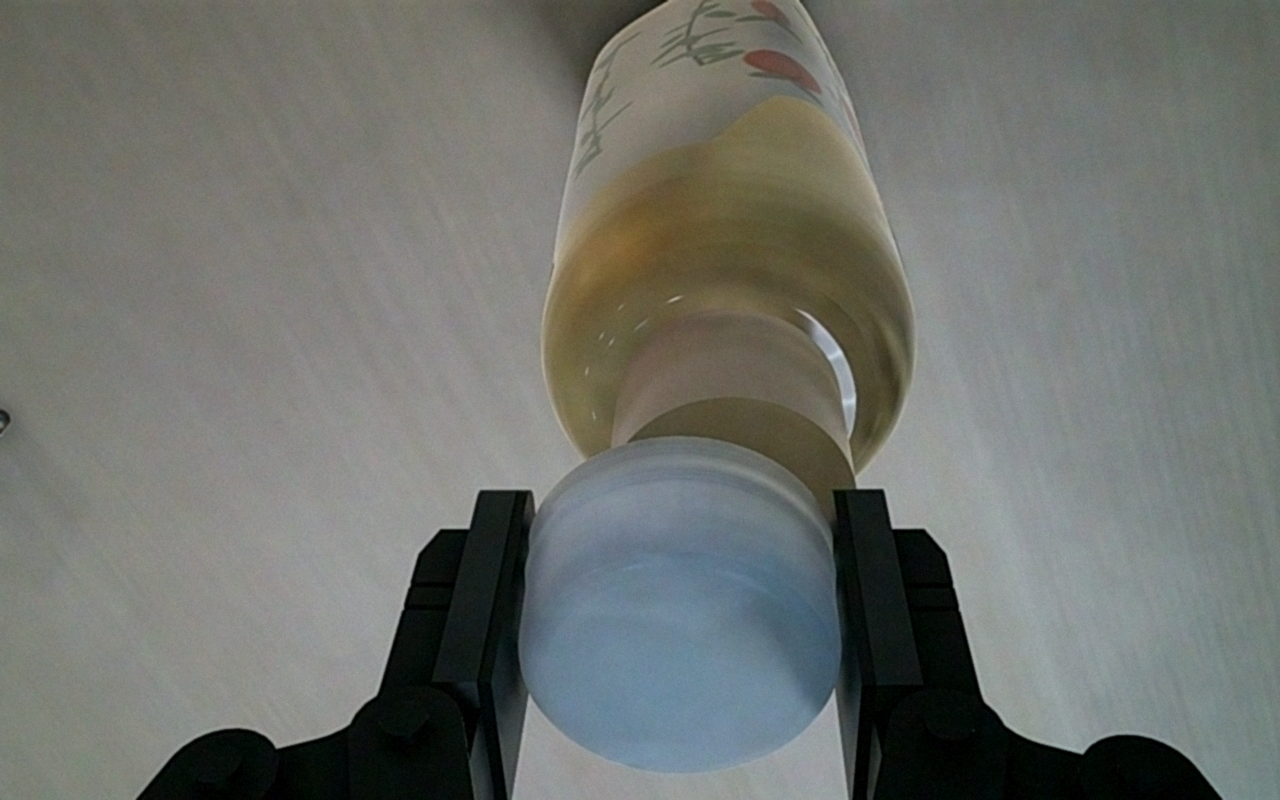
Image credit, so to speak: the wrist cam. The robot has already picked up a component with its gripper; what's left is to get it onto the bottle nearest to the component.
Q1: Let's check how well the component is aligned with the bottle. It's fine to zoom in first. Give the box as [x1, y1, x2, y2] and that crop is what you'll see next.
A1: [320, 170, 880, 730]
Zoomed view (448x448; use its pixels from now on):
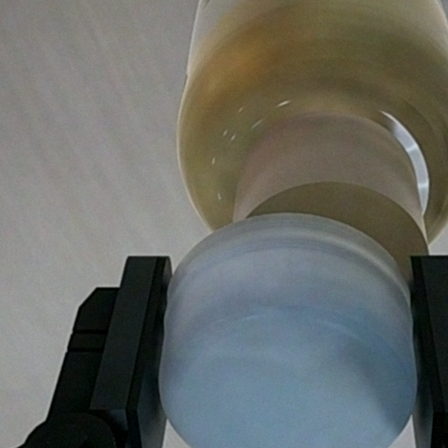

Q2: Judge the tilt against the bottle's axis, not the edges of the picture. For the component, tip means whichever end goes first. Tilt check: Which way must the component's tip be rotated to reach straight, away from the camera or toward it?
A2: The tip must be rotated 3° away from the camera.

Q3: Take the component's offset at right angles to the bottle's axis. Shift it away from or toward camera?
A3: Toward

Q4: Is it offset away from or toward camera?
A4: Away

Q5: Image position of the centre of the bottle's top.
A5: [328, 268]

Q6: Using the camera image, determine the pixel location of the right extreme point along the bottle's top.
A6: [430, 269]

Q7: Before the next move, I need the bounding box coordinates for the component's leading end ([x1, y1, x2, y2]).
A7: [166, 211, 411, 399]

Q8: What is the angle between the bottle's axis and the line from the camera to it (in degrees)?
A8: 36

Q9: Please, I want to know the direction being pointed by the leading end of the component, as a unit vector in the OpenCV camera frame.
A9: [0.03, -0.56, 0.83]

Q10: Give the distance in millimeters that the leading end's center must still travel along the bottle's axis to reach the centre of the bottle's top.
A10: 10.2 mm

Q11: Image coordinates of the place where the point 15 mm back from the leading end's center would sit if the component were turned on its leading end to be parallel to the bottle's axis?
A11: [286, 371]

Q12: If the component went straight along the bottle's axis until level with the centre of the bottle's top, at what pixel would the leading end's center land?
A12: [289, 276]

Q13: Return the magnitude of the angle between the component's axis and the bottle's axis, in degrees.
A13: 3
